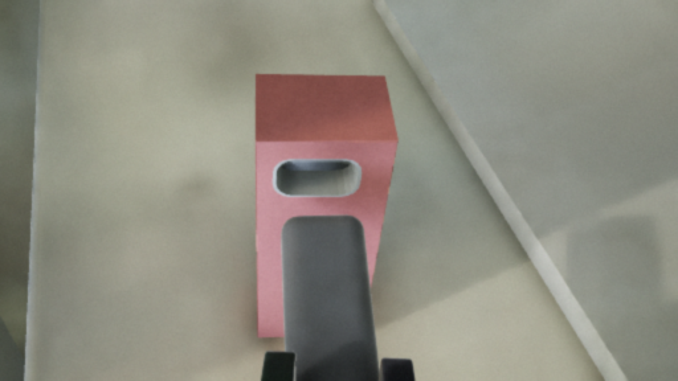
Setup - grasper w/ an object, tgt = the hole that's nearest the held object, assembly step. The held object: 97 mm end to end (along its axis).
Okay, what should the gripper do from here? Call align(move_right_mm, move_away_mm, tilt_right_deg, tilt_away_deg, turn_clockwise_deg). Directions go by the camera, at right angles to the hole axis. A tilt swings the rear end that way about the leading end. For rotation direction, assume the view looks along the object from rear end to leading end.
align(-0.2, -3.1, 0, -11, 0)
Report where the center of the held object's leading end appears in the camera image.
(321, 221)
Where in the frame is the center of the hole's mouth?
(317, 178)
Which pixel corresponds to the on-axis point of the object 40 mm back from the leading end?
(330, 352)
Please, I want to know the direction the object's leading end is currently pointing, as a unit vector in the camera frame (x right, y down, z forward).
[-0.08, -0.84, 0.54]
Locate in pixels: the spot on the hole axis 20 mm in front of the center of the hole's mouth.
(321, 227)
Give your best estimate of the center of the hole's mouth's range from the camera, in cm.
21.2 cm
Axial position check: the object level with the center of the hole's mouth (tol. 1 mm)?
no
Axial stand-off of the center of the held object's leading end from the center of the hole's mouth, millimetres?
15 mm
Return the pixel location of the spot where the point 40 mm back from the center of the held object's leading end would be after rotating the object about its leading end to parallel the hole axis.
(331, 339)
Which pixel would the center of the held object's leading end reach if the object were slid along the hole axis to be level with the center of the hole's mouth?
(318, 185)
